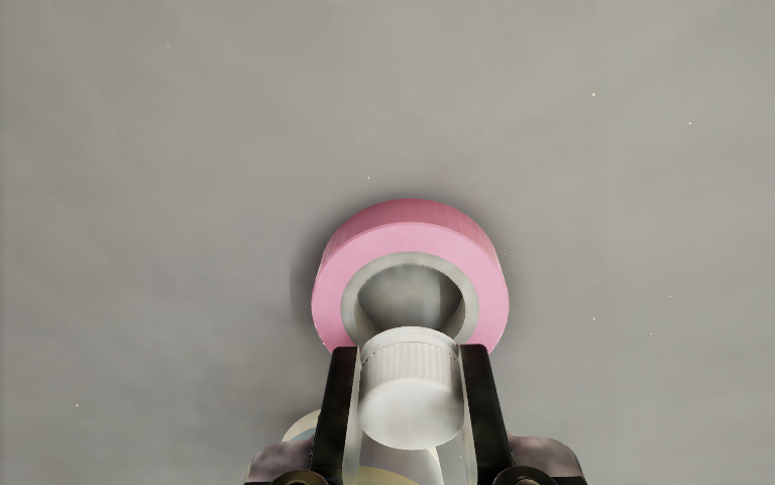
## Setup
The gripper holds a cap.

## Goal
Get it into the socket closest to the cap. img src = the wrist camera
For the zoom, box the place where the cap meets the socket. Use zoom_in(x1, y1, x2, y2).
zoom_in(230, 220, 480, 470)
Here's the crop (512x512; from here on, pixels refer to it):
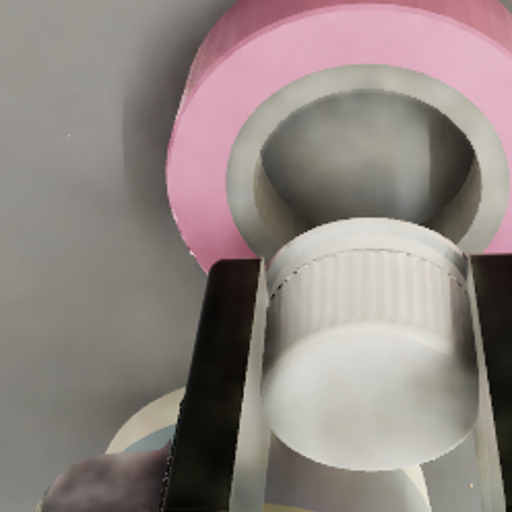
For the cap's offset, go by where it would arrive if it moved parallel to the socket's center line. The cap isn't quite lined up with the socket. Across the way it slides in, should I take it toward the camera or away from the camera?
toward
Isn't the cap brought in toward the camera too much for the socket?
No
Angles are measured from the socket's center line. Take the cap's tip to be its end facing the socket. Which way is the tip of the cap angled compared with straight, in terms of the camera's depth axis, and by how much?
Toward the camera, 8°
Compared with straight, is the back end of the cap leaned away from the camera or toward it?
Away from the camera
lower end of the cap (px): (369, 296)
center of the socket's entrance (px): (367, 189)
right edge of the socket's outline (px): (482, 188)
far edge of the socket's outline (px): (367, 280)
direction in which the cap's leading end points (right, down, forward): [0.02, -0.57, 0.82]
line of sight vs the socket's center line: 35°
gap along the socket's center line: 9.8 mm
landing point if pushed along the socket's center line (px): (369, 247)
